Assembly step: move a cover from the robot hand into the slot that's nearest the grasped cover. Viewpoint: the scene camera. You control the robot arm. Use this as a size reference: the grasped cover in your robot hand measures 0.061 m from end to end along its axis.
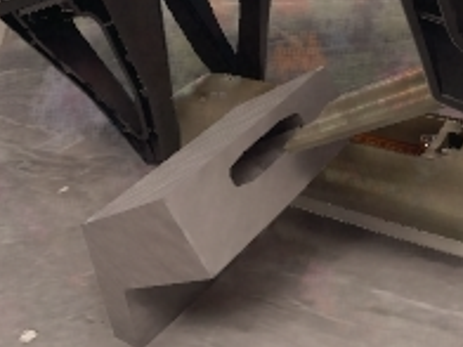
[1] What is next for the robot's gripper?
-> Tilt the cover's back end 2° toward the top of the picture and 4° away from the viewer, pivoting on its leading end. Move the cover 1.4 mm toward the bottom of the picture and 10.6 mm toward the viewer. Then slide it straight in.

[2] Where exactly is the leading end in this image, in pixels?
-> (311, 125)

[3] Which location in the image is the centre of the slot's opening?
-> (269, 147)

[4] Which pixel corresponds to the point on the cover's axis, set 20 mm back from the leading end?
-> (376, 103)

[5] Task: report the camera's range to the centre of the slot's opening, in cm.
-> 14.8 cm

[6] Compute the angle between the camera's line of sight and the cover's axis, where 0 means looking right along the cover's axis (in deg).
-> 45

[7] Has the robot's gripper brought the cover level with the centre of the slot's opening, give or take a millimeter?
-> No

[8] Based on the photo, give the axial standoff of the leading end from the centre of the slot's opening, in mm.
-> 4.5

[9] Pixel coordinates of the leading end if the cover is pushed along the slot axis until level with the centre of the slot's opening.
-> (298, 130)
